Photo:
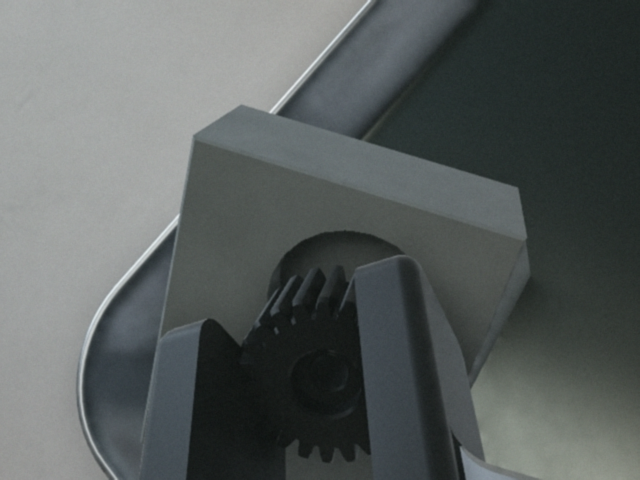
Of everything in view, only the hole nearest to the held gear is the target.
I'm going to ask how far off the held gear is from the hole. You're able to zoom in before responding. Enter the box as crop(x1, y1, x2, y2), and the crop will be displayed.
crop(210, 150, 540, 480)
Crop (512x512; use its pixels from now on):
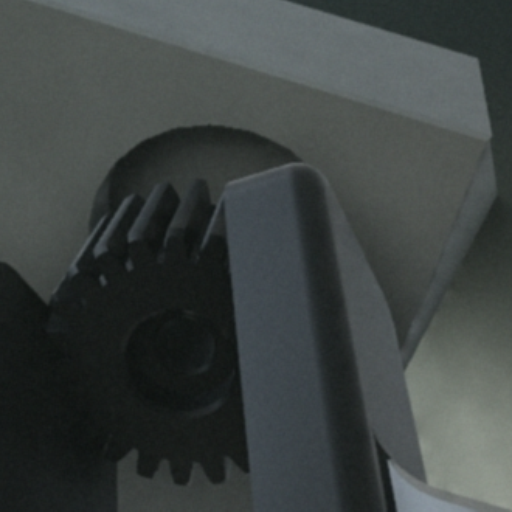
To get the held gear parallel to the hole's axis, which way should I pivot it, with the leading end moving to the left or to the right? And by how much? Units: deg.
0 degrees
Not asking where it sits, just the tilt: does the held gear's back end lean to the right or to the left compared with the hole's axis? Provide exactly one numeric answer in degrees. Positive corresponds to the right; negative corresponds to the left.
0
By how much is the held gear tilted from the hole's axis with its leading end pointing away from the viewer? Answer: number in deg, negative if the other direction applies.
5
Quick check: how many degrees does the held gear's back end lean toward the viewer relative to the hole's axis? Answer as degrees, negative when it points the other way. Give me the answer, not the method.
5
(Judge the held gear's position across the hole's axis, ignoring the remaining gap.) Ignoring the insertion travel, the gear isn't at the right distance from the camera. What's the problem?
It's too far from the camera.
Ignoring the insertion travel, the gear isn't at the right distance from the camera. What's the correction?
Bring it closer to the camera.
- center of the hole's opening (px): x=215, y=247
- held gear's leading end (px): x=201, y=297
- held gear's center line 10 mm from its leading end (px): x=182, y=353
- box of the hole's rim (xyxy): [89, 124, 348, 359]
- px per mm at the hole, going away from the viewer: 9.7
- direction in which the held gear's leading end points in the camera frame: [0.18, -0.29, 0.94]
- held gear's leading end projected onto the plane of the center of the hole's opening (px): x=213, y=263
